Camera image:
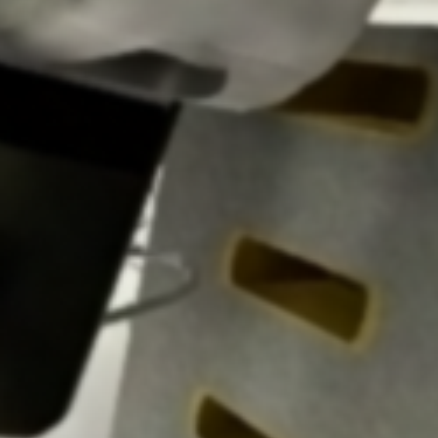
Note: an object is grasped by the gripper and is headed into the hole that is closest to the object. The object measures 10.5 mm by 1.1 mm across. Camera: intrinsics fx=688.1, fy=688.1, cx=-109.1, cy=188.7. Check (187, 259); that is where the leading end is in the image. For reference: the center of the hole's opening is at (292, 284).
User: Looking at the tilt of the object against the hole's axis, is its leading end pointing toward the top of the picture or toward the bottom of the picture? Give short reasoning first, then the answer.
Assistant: Leading end at (187, 259)
10 mm back along its center line: (92, 289)
If it were straight, that would be at (95, 262)
The difference has a component of 26.8 px toward the bottom of the picture
At about 11.44 px/mm, that's 26.8 / 11.44 = 2.3 mm
Its back end leans asin(2.3 / 10) = 13° that way, so its leading end points toward the top of the picture
Final answer: up
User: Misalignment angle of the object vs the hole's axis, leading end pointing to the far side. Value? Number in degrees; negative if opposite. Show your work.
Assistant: If it were straight, the object would be seen about 48° from end-on
It's seen about 56° from end-on
Its back end leans 56 - 48 = 8° to the far side, so its leading end points to the near side
Final answer: -8
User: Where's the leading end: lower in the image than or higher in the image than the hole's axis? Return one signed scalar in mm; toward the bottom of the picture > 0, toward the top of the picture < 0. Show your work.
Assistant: Leading end at (187, 259), hole at (292, 284)
Gap along the axis ≈ 12.9 mm
Pushed straight in, it lands at (293, 256)
Its miss has a component of 27.6 px toward the top of the picture
Scale that way ≈ 10.29 px/mm
Offset = 27.6 / 10.29 = 2.7 mm
Final answer: -2.7
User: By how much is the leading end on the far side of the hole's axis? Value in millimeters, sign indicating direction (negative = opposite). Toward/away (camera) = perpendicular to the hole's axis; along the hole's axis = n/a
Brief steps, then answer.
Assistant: Leading end at (187, 259), hole at (292, 284)
Gap along the axis ≈ 12.9 mm
Pushed straight in, it lands at (293, 256)
Its miss has a component of 4.3 px to the near side
Scale that way ≈ 8.82 px/mm
Offset = 4.3 / 8.82 = 0.5 mm
Final answer: -0.5
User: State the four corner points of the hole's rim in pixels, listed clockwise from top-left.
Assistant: (238, 231), (373, 287), (356, 347), (227, 281)
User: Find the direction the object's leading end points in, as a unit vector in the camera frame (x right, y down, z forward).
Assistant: [0.94, -0.24, 0.23]
